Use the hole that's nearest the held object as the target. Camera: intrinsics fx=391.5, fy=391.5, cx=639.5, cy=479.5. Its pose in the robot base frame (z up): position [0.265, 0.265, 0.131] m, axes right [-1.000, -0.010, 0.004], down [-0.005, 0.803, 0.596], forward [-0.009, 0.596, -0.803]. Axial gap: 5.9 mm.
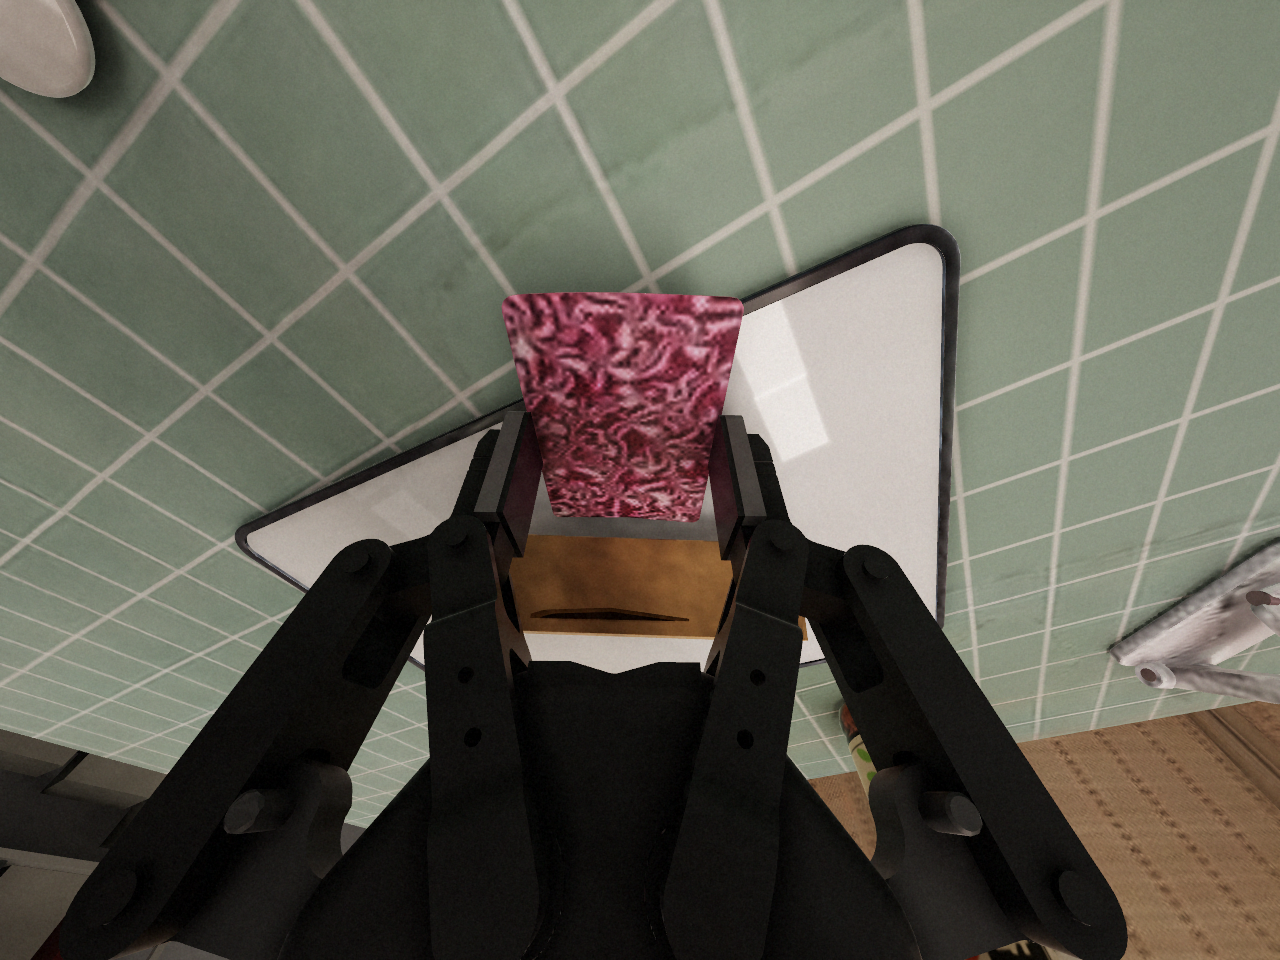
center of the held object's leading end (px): [626, 518]
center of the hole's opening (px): [610, 613]
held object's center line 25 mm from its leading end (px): [625, 474]
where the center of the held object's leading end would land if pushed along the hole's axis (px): [626, 523]
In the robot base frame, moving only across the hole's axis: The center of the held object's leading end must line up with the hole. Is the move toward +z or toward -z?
+z
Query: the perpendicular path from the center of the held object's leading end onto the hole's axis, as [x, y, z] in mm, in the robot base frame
[5.5, 17.0, 30.1]
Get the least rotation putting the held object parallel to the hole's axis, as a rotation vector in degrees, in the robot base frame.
[-18, 0, 0]
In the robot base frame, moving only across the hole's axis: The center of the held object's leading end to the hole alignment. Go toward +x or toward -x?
+x
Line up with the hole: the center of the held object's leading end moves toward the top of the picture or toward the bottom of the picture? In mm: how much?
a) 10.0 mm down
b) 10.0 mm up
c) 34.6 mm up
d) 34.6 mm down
d
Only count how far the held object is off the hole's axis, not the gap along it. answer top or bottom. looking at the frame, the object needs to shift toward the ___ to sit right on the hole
bottom
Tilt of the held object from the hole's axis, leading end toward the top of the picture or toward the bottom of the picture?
down
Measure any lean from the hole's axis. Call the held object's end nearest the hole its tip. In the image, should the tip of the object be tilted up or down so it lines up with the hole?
up
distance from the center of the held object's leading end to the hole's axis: 35.0 mm
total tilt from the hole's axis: 18.3°
